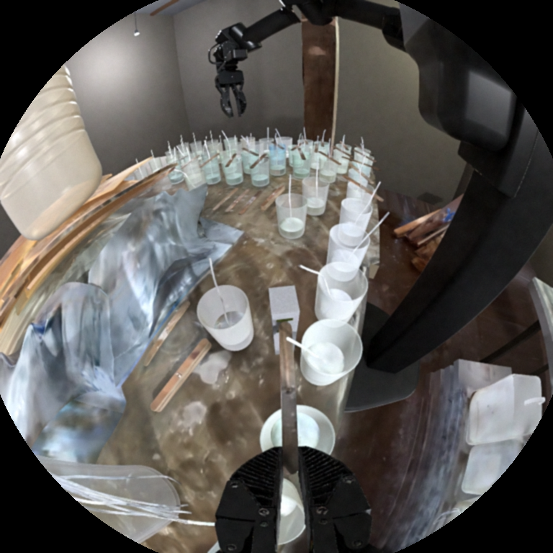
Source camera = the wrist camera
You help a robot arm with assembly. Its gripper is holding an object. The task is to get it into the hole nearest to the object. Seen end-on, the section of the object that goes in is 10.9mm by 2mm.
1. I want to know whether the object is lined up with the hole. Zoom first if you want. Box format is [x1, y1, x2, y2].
[230, 280, 330, 380]
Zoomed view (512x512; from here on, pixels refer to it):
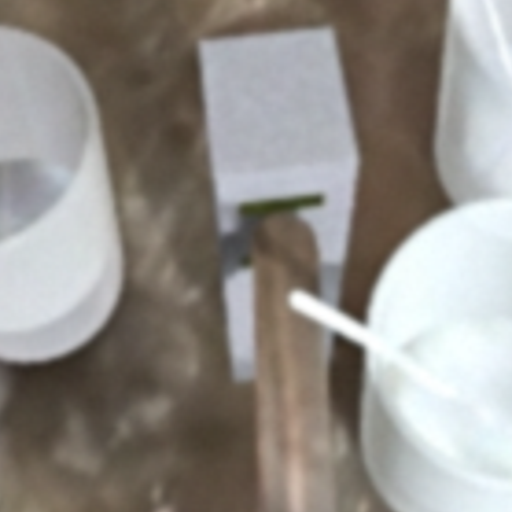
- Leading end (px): (283, 214)
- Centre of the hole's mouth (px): (281, 204)
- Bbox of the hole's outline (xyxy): [242, 194, 321, 214]
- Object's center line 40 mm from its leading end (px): (293, 440)
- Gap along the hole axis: 0.0007 m
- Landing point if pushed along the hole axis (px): (282, 211)

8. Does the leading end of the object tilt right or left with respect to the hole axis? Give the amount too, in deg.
Right, 5 degrees

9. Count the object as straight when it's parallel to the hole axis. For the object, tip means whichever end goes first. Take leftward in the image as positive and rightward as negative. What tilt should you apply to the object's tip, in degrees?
5°

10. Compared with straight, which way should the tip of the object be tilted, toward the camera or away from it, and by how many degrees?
Toward the camera, 4°

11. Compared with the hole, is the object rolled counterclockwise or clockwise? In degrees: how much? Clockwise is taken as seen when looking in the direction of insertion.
Clockwise, 8 degrees

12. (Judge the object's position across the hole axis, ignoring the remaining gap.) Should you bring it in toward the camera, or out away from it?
In toward the camera
